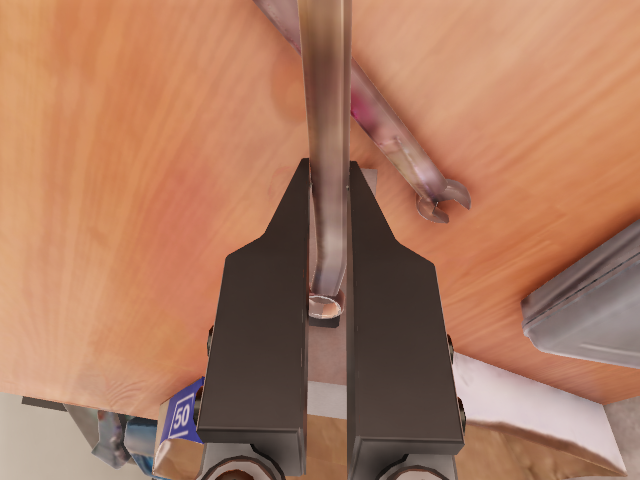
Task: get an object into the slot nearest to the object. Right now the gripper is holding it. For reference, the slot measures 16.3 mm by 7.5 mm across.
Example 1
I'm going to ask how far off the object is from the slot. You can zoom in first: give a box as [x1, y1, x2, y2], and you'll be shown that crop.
[230, 190, 430, 390]
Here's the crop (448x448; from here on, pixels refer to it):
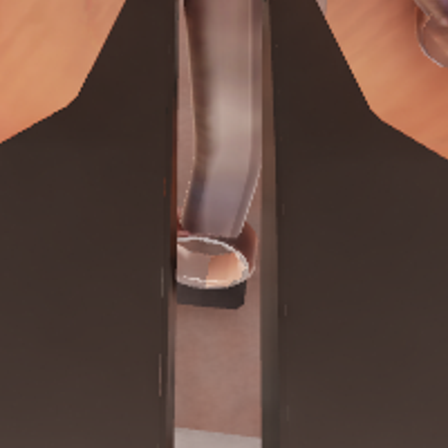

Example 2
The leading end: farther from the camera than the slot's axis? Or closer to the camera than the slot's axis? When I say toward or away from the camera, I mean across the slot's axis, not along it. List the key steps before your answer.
Leading end at (205, 275), slot at (192, 282)
Gap along the axis ≈ 10.9 mm
Pushed straight in, it lands at (207, 311)
Its miss has a component of 29.4 px closer to the camera
Scale that way ≈ 6.02 px/mm
Offset = 29.4 / 6.02 = 4.9 mm
Final answer: Closer

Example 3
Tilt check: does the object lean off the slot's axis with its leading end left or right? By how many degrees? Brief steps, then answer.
Leading end at (205, 275)
50 mm back along its center line: (191, 28)
If it were straight, that would be at (190, 29)
The difference has a component of 1.2 px right
At about 10.03 px/mm, that's 1.2 / 10.03 = 0.1 mm
Its tail end leans asin(0.1 / 50) = 0° that way
Final answer: 0°
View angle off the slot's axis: 29°
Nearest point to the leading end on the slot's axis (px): (189, 245)
